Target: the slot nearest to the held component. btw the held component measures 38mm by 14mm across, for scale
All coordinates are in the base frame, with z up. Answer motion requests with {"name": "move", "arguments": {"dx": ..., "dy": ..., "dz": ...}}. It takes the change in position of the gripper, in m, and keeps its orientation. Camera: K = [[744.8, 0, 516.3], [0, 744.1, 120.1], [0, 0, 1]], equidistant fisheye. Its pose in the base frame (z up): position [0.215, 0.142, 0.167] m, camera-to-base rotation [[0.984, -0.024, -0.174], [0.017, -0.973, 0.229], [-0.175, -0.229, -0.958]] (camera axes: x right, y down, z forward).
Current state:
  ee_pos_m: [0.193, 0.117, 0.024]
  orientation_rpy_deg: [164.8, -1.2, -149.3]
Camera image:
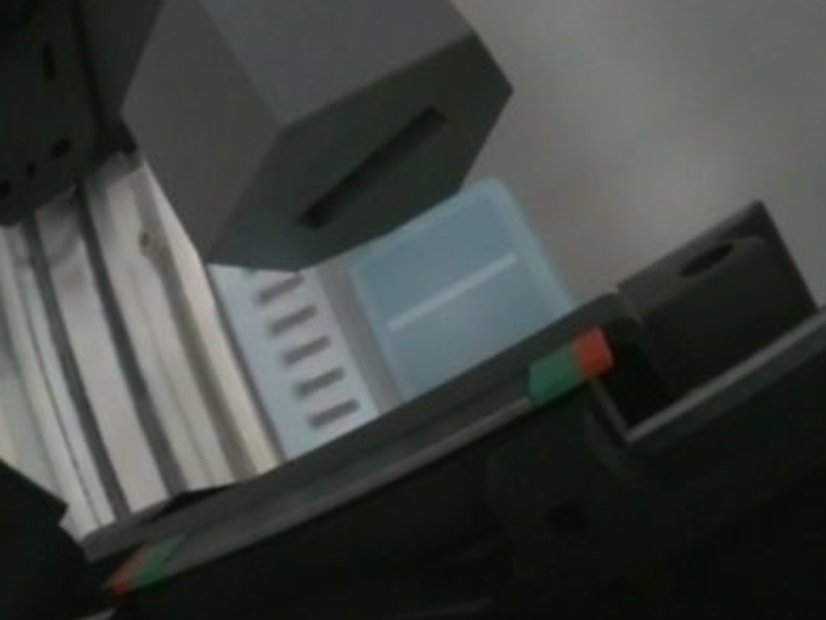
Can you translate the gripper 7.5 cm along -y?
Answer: {"name": "move", "arguments": {"dx": 0.000, "dy": -0.075, "dz": 0.000}}
